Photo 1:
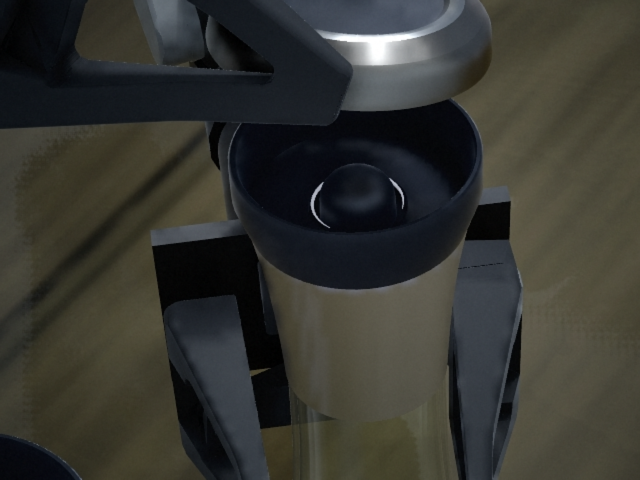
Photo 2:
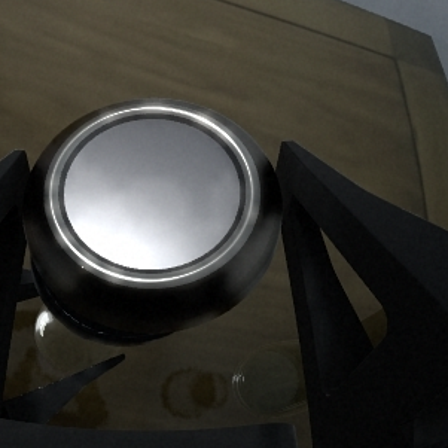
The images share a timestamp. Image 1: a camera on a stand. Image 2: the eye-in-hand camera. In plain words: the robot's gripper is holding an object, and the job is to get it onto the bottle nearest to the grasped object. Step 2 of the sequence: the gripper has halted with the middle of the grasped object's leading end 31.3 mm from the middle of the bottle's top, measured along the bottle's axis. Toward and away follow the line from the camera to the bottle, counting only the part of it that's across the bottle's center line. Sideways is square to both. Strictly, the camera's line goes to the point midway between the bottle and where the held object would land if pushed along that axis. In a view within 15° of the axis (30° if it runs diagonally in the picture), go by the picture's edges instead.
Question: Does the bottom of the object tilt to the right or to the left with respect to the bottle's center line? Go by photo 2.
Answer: Right

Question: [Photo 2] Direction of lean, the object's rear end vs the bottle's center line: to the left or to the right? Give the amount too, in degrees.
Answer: 13° left

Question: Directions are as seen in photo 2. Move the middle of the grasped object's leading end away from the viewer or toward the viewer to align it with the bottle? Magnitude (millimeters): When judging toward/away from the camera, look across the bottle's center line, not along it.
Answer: 0.3 mm toward

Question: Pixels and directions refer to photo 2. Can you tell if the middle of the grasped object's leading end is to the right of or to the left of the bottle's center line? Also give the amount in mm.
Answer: 0.5 mm right
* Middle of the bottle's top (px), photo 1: (354, 150)
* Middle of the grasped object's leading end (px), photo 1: (348, 45)
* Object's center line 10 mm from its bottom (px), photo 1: (352, 4)
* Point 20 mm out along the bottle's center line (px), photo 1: (351, 83)
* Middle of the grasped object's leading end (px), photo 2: (152, 210)
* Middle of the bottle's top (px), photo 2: (127, 250)
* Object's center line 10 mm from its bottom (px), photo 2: (152, 191)
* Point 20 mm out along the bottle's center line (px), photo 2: (140, 226)
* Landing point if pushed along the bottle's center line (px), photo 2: (129, 250)
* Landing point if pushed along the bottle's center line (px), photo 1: (354, 152)
